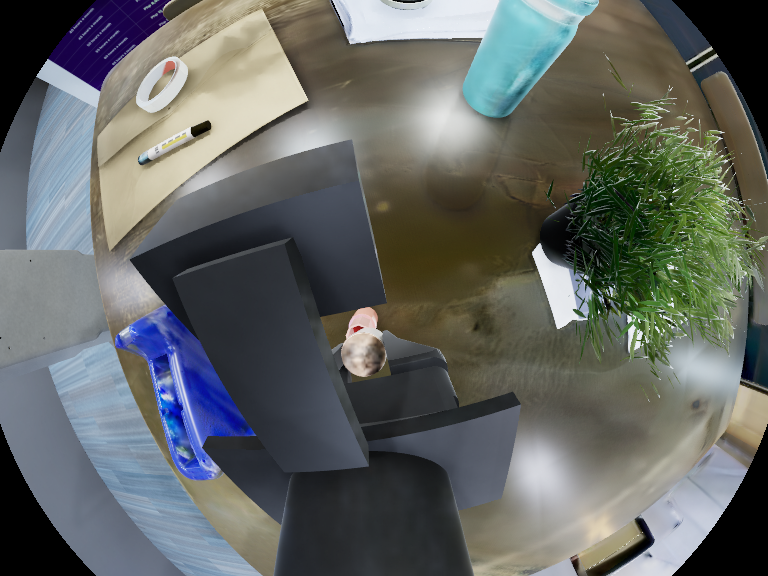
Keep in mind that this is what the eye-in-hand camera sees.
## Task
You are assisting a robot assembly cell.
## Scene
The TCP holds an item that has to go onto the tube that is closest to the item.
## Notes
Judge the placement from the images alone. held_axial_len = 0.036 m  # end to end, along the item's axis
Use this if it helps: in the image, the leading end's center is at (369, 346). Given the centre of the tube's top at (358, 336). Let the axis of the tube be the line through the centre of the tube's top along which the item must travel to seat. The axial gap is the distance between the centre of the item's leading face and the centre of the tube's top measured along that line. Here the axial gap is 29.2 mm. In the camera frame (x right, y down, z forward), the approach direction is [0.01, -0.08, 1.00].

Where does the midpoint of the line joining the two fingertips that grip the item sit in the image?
(366, 345)
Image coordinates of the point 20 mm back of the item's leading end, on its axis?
(366, 350)
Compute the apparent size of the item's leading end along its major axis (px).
38
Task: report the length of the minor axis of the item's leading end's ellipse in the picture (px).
37
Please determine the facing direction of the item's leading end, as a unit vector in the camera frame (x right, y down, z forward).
[0.05, 0.07, 1.00]
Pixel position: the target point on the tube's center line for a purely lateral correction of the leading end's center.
(354, 346)
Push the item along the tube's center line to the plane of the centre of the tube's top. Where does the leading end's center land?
(371, 335)
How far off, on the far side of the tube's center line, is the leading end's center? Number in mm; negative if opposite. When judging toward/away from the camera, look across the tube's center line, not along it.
-3.5
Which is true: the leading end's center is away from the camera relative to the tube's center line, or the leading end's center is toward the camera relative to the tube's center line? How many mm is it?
3.5 mm toward
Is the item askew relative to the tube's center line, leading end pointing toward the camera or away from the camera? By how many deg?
7.6 deg away
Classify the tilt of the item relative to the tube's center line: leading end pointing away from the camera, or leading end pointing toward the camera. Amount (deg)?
7.6 deg away
